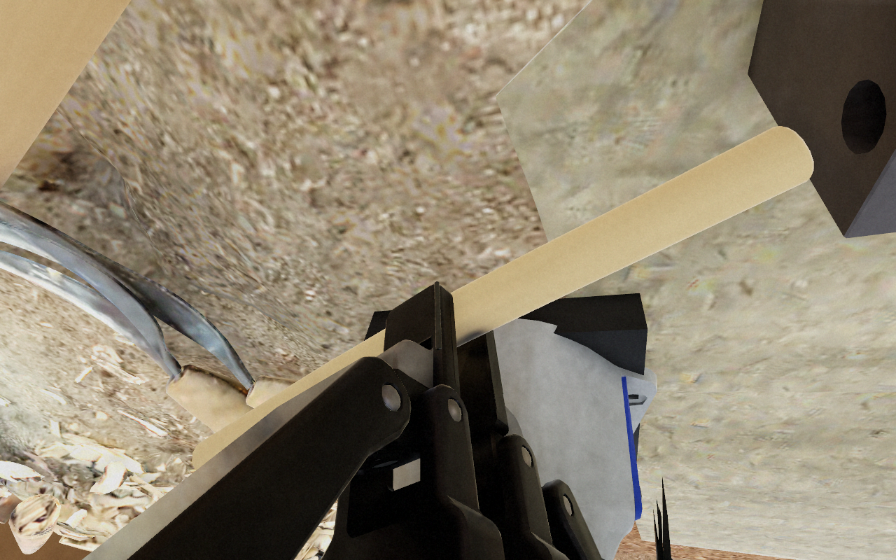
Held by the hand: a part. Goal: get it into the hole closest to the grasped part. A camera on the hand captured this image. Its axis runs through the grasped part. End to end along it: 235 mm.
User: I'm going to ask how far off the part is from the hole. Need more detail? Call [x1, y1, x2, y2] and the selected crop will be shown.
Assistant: [456, 0, 896, 440]
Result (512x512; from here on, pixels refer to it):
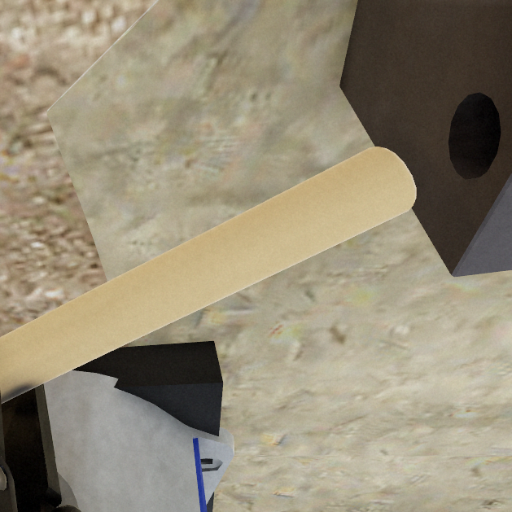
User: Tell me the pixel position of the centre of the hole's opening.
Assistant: (472, 137)
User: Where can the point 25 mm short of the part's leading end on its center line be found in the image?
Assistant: (261, 245)
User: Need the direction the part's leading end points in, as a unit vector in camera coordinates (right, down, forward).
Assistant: [0.79, -0.46, -0.41]
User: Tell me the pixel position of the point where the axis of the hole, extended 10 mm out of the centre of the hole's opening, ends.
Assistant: (406, 150)
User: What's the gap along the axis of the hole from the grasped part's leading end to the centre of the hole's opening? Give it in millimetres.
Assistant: 13.5 mm
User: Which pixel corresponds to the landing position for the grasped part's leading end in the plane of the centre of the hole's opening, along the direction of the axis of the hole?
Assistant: (488, 157)
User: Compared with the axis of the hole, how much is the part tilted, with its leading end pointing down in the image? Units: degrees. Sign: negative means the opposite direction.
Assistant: -22
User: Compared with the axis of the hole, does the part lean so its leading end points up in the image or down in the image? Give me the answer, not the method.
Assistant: up
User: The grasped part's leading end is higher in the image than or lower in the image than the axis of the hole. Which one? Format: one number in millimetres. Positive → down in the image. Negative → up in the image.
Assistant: +4.1
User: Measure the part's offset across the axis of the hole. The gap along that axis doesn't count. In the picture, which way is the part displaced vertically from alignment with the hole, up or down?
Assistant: Down
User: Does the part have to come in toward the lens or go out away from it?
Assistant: out
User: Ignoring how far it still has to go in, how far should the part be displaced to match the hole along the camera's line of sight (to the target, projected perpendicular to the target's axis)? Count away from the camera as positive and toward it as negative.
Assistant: +4.6 mm
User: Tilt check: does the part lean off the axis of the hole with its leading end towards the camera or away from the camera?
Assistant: towards
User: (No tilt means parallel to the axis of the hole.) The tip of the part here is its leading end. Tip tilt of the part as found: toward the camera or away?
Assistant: As found, the tip is tilted 2° toward the camera.
